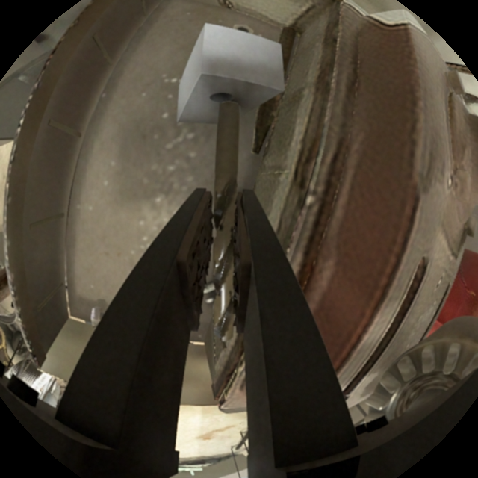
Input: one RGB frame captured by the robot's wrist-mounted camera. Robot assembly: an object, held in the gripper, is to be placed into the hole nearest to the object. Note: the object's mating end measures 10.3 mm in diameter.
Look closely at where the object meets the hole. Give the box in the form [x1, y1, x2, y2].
[160, 70, 270, 180]
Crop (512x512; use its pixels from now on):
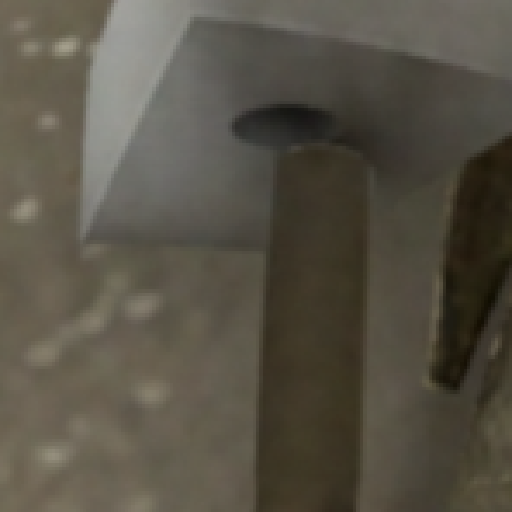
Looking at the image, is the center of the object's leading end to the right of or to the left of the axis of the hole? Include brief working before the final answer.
Leading end at [322, 164], hole at [287, 128]
Gap along the axis ≈ 1.9 mm
Pushed straight in, it lands at [322, 148]
Its miss has a component of 35.5 px to the right
Scale that way ≈ 10.01 px/mm
Offset = 35.5 / 10.01 = 3.5 mm
Answer: Right
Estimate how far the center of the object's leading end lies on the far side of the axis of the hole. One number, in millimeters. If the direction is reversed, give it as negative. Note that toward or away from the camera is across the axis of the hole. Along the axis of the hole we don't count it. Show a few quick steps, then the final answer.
Leading end at [322, 164], hole at [287, 128]
Gap along the axis ≈ 1.9 mm
Pushed straight in, it lands at [322, 148]
Its miss has a component of 20.7 px further from the camera
Scale that way ≈ 3.83 px/mm
Offset = 20.7 / 3.83 = 5.4 mm
Answer: 5.4
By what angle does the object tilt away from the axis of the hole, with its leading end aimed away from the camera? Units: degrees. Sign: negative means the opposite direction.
7
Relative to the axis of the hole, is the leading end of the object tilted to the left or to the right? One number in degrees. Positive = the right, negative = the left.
2
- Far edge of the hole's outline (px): [287, 149]
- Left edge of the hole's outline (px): [229, 129]
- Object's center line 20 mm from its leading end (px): [313, 337]
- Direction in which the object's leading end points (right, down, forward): [0.03, -0.99, -0.15]
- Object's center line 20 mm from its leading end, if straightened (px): [320, 344]
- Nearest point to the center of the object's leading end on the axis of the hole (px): [286, 144]
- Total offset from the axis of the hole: 6.5 mm
